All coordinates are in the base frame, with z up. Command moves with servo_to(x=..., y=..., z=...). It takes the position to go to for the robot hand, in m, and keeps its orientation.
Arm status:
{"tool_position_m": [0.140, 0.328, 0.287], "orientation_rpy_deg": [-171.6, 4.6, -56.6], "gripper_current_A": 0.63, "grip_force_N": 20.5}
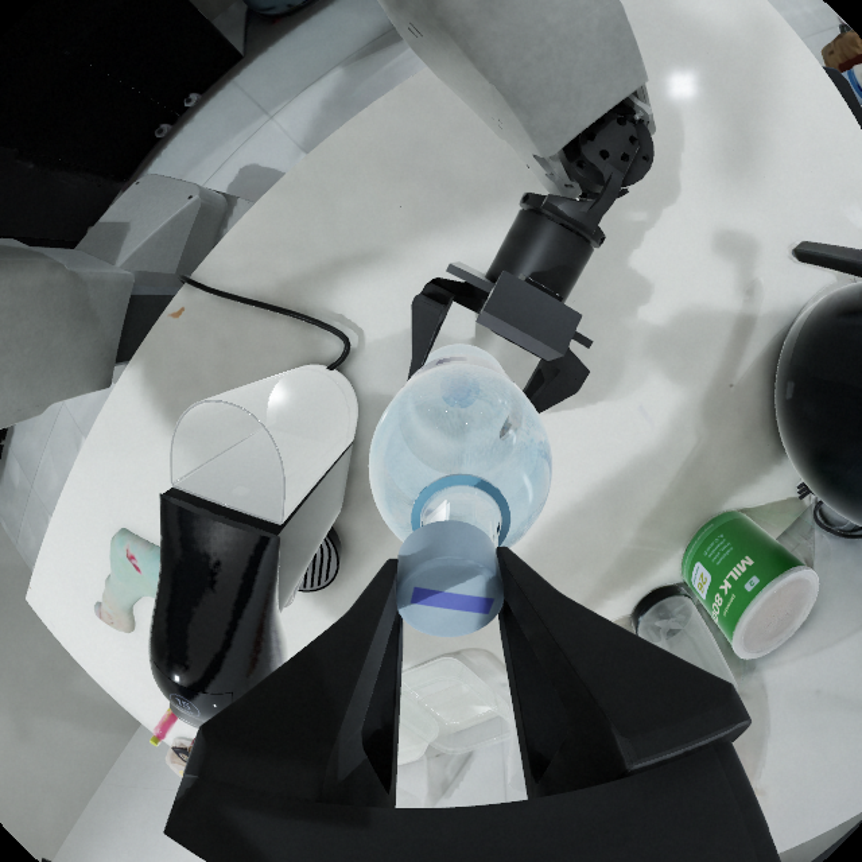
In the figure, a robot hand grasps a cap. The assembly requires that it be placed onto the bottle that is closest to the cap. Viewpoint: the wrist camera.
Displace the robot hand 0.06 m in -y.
servo_to(x=0.140, y=0.268, z=0.287)
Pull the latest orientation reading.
[-171.6, 4.6, -56.6]
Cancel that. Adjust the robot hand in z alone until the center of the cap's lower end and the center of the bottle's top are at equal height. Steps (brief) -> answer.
Now at [0.140, 0.328, 0.287]
Move by [0.000, 0.000, -0.002]
x: 0.140 + 0.000 = 0.140
y: 0.328 + 0.000 = 0.328
z: 0.287 - 0.002 = 0.285
Final answer: servo_to(x=0.140, y=0.328, z=0.285)
